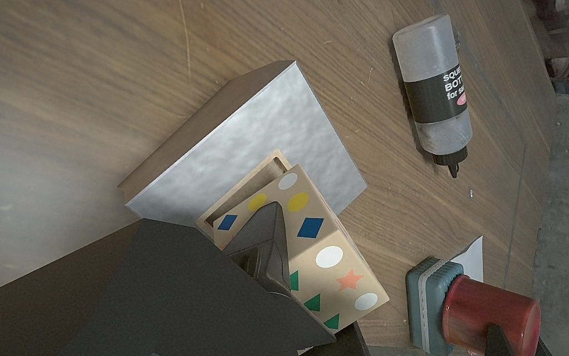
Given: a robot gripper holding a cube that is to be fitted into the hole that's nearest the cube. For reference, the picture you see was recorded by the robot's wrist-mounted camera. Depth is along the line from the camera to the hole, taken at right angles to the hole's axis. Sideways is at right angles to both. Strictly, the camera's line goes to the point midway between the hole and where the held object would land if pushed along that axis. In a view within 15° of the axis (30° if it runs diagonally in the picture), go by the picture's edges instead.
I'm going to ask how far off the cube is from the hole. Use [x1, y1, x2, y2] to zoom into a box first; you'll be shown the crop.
[90, 46, 400, 356]
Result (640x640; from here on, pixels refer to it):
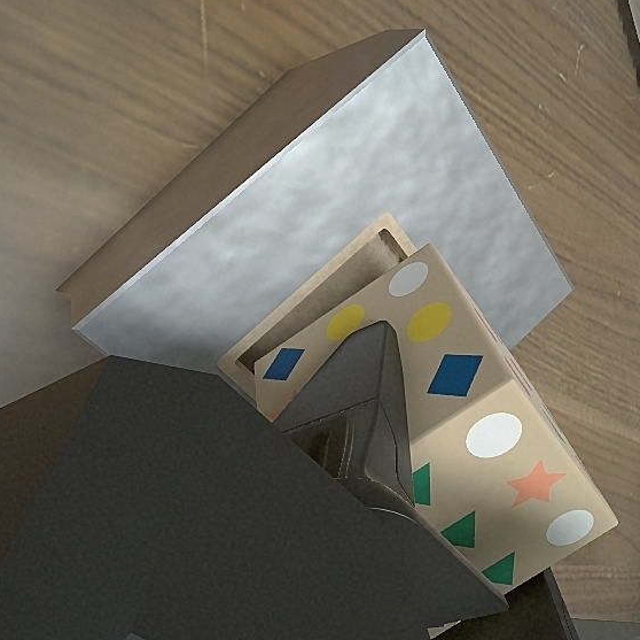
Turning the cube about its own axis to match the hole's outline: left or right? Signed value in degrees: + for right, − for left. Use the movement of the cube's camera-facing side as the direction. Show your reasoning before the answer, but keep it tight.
Across its leading end, its midline runs from (315, 421) to (480, 311)
Matched to the hole, that would run from (315, 421) to (480, 311)
So it's rolled about 0°
Answer: 0
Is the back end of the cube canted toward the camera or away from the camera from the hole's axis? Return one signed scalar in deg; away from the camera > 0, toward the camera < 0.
0
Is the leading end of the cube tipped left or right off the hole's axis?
right
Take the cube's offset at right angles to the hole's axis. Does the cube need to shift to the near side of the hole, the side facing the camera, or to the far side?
far
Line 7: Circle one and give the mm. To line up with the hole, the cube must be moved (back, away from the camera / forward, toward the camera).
Back, away from the camera, 4.3 mm
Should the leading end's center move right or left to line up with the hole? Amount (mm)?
left, 4.1 mm
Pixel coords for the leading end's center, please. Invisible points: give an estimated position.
(396, 367)
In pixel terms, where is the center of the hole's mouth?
(366, 355)
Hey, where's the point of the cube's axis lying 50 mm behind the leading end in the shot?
(449, 507)
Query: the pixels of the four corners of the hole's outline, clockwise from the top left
(232, 362), (385, 226), (477, 349), (349, 471)
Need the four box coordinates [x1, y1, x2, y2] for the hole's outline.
[232, 226, 477, 471]
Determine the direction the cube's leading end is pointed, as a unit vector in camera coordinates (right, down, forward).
[-0.23, -0.48, 0.84]
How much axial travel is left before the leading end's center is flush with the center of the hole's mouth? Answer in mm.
20.9 mm
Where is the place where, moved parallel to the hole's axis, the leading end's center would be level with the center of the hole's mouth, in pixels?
(367, 337)
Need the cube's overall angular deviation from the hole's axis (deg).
15°
